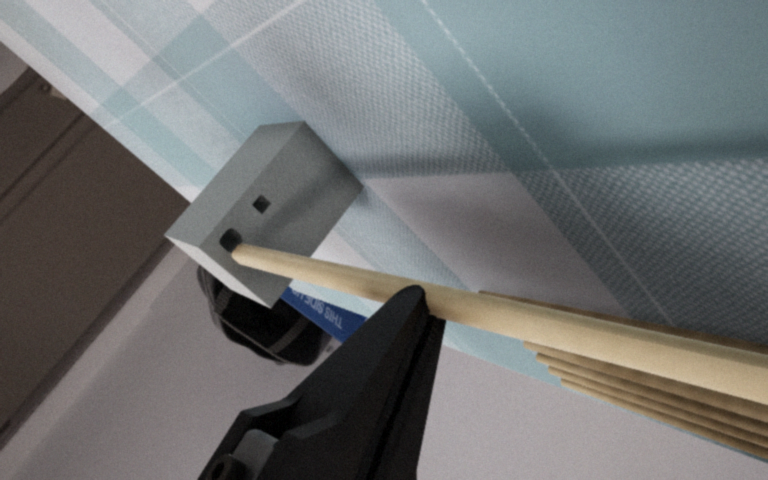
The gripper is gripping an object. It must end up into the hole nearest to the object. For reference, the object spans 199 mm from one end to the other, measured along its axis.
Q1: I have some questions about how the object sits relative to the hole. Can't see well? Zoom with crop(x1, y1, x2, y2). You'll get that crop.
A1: crop(190, 200, 290, 300)
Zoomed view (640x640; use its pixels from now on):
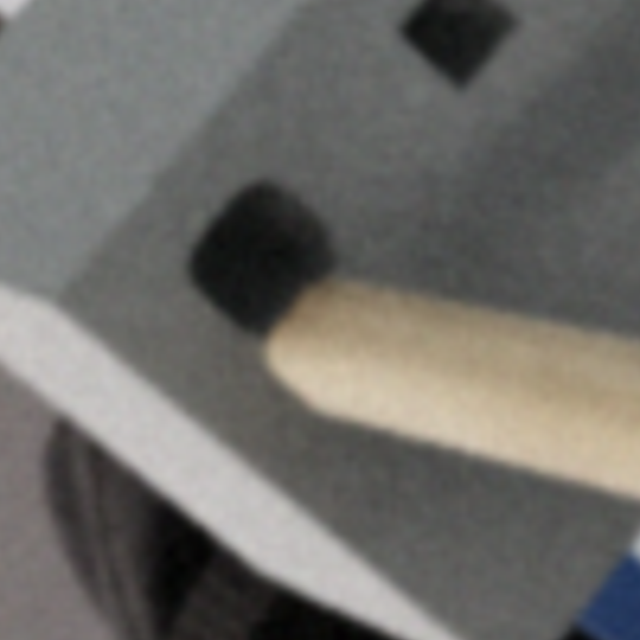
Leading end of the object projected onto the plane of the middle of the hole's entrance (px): [309, 338]
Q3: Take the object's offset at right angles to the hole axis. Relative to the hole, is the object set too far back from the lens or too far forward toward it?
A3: Too far back from the lens, 3.5 mm.
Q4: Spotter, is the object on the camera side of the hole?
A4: No
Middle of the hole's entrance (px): [265, 260]
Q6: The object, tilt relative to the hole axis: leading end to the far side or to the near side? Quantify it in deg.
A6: Far side, 2 degrees
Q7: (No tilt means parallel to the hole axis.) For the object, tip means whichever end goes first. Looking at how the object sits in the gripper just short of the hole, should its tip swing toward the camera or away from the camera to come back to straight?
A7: Its tip should swing 2° toward the camera.
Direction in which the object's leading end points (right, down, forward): [-0.55, -0.07, 0.83]
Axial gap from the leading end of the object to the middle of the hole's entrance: 2.4 mm
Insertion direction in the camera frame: [-0.57, -0.11, 0.81]
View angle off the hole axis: 22 degrees
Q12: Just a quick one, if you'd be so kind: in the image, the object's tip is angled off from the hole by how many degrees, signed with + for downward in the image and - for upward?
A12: +2°
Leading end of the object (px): [327, 344]
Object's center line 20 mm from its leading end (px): [489, 383]
